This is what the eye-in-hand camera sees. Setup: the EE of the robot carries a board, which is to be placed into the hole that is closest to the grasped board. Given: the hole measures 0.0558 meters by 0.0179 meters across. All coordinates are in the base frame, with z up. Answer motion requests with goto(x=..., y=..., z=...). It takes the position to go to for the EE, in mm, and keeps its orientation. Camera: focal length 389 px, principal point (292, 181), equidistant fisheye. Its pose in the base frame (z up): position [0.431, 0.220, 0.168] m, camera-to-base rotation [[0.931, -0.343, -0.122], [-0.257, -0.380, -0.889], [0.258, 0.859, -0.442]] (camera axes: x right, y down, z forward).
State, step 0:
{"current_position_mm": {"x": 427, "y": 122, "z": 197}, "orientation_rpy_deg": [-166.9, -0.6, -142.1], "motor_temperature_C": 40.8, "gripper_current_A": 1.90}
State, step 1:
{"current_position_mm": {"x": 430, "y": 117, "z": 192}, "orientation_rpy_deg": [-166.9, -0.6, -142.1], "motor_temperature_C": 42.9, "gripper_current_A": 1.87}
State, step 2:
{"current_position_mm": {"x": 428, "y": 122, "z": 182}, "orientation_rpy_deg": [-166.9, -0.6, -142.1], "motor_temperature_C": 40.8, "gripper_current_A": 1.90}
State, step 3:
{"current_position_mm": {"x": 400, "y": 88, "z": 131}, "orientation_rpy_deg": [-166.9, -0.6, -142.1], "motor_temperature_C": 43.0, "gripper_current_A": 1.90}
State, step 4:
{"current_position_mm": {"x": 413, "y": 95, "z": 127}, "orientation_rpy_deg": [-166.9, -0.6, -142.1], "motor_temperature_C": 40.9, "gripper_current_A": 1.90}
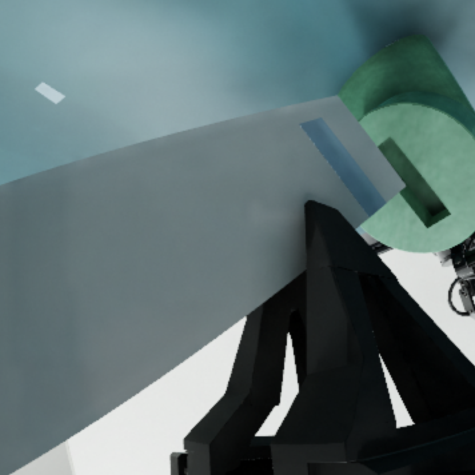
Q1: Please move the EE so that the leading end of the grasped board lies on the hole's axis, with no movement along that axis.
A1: goto(x=418, y=77, z=155)

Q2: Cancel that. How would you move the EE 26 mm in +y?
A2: goto(x=413, y=121, z=127)

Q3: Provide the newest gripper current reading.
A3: 1.90 A
